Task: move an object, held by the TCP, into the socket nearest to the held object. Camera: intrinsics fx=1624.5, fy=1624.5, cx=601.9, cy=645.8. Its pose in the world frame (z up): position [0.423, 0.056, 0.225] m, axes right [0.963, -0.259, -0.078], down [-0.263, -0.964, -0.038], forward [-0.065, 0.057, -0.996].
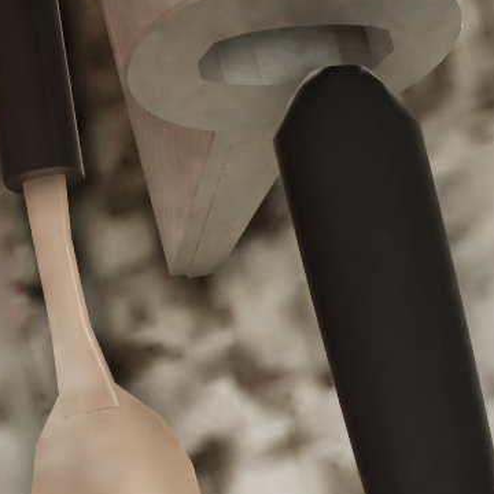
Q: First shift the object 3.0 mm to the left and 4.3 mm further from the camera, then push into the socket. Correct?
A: No. That move goes the wrong way. Shift the object 3.0 mm to the left and 4.3 mm nearer to the camera. Then slide it straight in.

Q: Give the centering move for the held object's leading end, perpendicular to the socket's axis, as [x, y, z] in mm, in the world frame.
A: [-2.4, 0.0, 4.7]

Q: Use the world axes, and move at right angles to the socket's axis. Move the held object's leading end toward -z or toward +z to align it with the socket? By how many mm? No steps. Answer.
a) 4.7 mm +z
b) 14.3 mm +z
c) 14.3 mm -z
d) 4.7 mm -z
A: a

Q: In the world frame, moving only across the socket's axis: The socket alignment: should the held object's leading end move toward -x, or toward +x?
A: -x

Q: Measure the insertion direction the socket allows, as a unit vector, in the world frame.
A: [0.00, 1.00, 0.00]
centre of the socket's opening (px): [298, 55]
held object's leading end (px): [334, 82]
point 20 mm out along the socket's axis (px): [345, 234]
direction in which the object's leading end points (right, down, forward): [-0.24, -0.97, 0.07]
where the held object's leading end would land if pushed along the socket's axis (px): [330, 66]
